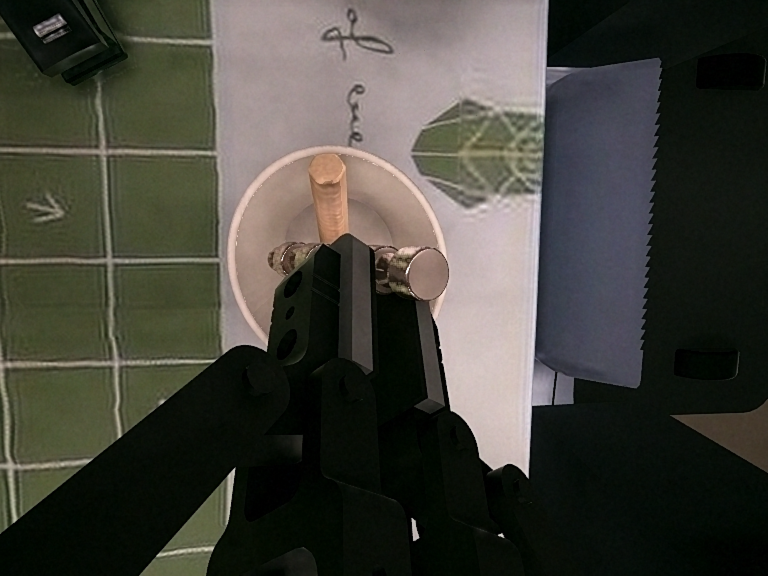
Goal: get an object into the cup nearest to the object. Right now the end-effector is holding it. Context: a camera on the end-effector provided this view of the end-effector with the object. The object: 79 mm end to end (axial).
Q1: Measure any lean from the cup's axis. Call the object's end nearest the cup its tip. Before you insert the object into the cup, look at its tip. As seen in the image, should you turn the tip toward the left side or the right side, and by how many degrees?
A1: The right side, 28 degrees
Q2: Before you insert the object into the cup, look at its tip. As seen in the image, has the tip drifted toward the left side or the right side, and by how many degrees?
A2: The left side, 28 degrees
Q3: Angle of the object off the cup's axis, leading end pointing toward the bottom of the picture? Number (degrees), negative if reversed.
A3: +2
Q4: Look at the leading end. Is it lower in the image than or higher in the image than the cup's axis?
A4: Higher
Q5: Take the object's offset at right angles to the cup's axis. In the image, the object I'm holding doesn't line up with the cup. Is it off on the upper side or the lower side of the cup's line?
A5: upper
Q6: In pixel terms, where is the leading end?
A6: (278, 259)
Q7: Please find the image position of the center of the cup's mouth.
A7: (337, 266)
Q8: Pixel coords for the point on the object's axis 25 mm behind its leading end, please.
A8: (312, 262)
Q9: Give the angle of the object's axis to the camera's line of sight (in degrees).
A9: 23
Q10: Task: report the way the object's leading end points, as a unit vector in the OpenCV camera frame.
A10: [-0.55, -0.08, 0.83]
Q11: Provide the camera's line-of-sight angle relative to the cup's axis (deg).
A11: 6
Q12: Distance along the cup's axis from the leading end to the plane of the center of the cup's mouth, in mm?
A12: Unclear when looking along the axis: roughly 0 to 17 mm. A look from the side would settle it.
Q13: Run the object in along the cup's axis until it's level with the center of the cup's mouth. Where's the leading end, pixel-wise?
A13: (279, 258)
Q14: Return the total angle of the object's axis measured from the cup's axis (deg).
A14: 28
